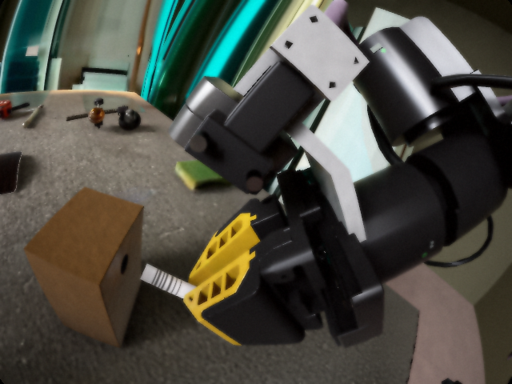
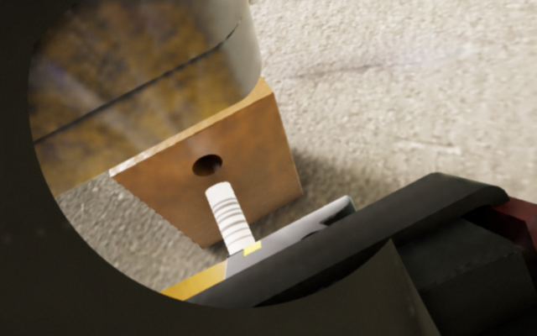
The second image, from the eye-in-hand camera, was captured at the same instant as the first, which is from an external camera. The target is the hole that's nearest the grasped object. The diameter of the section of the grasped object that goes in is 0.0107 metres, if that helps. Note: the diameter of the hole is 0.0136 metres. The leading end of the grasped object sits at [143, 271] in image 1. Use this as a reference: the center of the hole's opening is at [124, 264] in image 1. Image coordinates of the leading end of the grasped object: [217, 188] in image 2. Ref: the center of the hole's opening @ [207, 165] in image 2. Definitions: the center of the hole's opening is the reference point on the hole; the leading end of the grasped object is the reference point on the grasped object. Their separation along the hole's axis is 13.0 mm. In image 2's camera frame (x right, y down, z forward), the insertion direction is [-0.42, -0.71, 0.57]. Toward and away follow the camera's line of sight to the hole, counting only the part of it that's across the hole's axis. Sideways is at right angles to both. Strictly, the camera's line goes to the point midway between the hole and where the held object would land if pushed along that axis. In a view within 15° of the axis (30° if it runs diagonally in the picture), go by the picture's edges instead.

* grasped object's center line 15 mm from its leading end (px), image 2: [231, 221]
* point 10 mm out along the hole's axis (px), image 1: [139, 268]
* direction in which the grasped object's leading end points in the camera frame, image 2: [-0.42, -0.84, 0.35]
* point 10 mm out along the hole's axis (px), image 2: [214, 182]
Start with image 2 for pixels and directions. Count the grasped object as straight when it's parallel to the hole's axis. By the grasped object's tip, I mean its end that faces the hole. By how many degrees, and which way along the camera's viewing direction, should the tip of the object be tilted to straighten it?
14.3° away from the camera
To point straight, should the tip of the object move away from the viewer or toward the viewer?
away
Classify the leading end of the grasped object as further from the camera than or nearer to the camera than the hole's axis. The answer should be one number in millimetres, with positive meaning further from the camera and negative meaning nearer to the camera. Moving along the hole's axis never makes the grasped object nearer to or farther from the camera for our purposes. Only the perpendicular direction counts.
0.8
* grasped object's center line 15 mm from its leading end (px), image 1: [165, 281]
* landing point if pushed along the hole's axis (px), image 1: [124, 265]
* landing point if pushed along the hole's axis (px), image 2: [208, 166]
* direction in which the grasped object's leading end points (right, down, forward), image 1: [-0.83, -0.48, -0.28]
